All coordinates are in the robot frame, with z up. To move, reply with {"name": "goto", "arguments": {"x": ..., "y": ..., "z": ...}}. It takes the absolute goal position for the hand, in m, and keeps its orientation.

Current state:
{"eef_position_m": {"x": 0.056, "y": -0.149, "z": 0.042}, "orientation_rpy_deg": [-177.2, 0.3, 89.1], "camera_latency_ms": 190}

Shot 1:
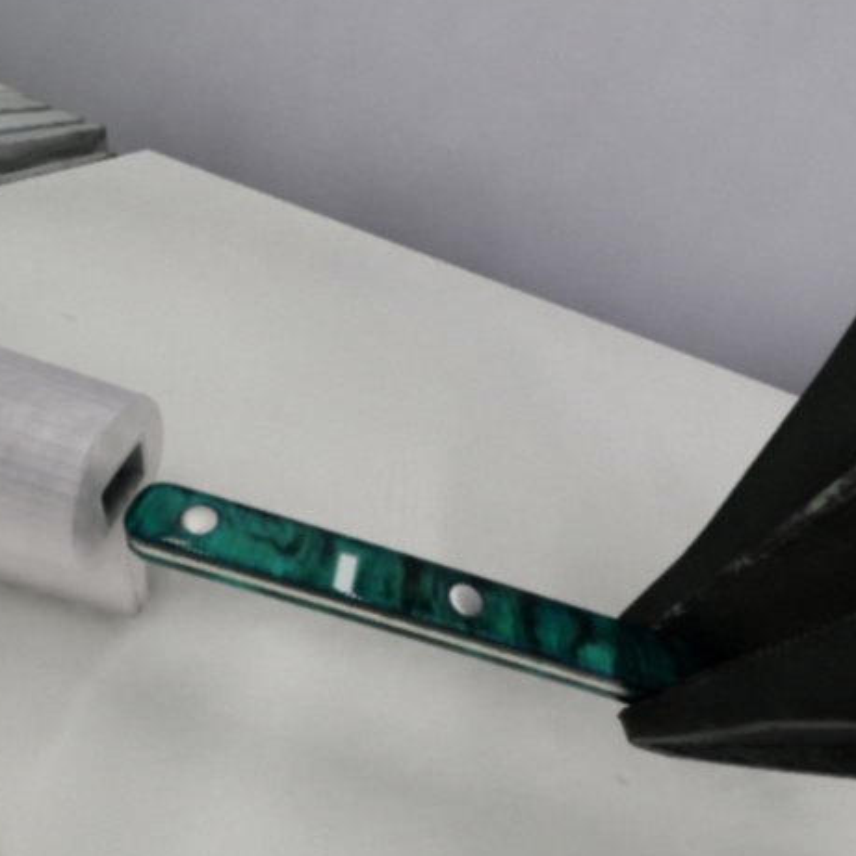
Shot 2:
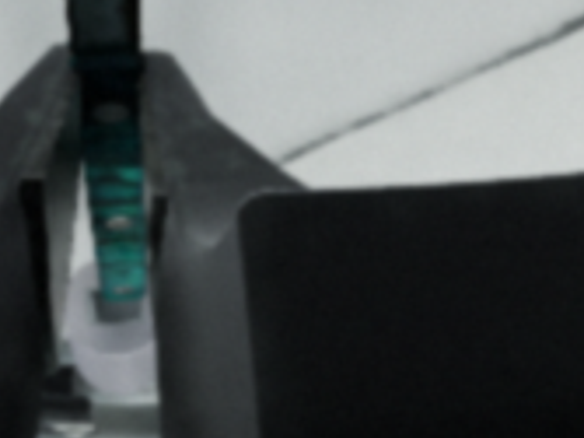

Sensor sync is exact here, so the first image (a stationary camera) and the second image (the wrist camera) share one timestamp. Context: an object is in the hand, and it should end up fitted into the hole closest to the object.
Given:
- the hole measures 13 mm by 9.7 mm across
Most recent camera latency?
190 ms
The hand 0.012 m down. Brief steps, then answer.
Now at {"x": 0.056, "y": -0.149, "z": 0.042}
Move by {"x": 0.000, "y": 0.000, "z": -0.012}
x: 0.056 + 0.000 = 0.056
y: -0.149 + 0.000 = -0.149
z: 0.042 - 0.012 = 0.030
Answer: {"name": "goto", "arguments": {"x": 0.056, "y": -0.149, "z": 0.030}}
